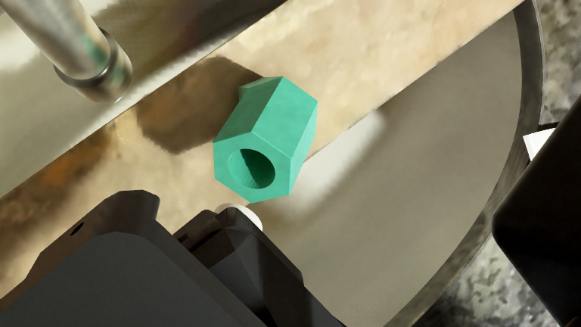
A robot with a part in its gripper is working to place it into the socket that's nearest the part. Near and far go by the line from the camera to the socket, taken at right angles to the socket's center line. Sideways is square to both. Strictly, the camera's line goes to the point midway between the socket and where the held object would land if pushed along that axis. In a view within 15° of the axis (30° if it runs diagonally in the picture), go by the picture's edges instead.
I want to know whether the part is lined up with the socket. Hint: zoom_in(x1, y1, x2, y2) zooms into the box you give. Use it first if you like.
zoom_in(140, 90, 350, 300)
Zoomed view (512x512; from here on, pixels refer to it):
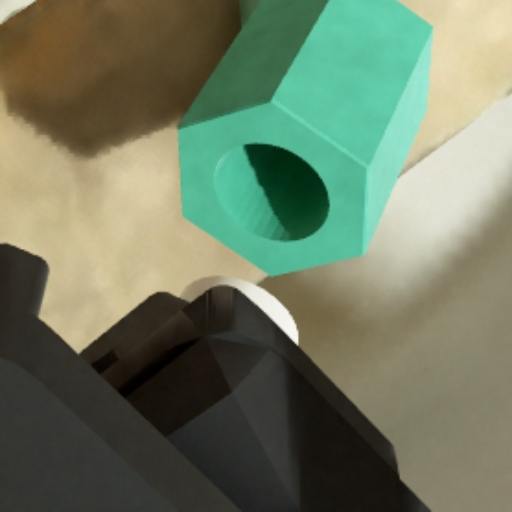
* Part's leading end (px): (237, 325)
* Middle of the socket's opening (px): (271, 193)
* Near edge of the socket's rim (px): (292, 152)
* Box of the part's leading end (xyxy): [176, 276, 298, 371]
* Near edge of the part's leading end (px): (257, 286)
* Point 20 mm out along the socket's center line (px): (226, 277)
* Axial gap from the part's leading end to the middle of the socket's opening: 35.0 mm
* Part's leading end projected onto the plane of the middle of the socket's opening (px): (316, 168)
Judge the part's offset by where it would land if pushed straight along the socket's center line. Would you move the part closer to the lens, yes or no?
No
